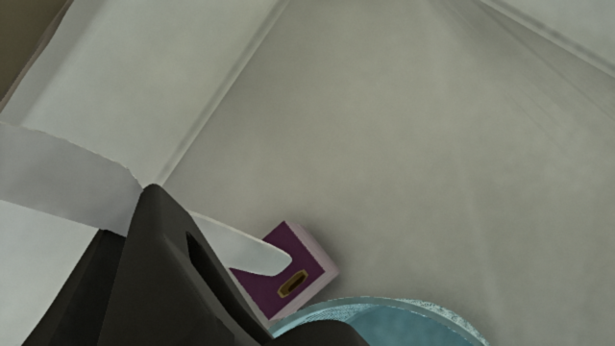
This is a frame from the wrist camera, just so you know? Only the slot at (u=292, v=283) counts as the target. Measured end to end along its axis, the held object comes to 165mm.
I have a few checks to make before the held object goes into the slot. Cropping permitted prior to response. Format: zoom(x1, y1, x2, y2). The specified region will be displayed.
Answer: zoom(220, 200, 350, 330)
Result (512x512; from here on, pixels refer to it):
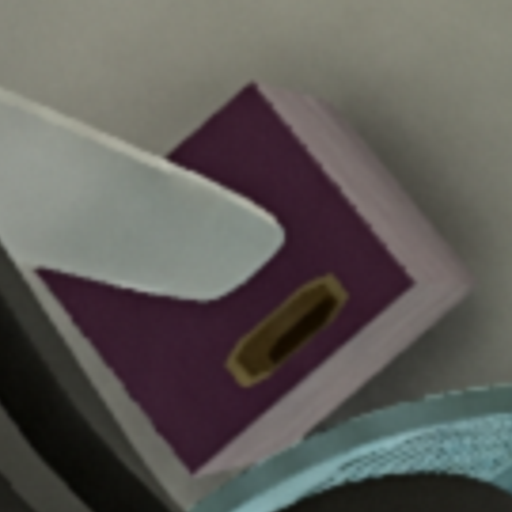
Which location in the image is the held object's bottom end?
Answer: [250, 263]
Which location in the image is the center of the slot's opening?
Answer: [286, 330]
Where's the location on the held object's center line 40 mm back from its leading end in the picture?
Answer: [46, 187]
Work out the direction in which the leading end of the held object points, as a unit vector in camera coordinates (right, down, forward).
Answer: [0.34, 0.26, 0.90]
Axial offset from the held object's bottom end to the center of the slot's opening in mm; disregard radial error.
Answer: Hard to tell from nearly end-on: probably 28 to 56 mm. A side view would settle it.
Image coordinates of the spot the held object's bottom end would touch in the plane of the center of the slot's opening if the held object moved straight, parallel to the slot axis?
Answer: [337, 265]
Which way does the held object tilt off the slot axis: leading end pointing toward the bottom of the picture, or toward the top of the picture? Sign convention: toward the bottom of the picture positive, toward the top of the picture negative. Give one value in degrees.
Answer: 7.5
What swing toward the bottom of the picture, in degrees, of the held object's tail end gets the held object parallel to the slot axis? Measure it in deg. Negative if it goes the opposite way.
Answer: 7.5
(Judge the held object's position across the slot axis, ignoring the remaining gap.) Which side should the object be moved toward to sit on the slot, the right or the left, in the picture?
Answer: left
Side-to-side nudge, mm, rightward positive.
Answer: -5.1 mm
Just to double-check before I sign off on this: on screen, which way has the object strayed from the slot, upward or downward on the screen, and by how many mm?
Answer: Upward, 6.3 mm
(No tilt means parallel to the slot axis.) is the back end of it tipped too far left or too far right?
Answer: left
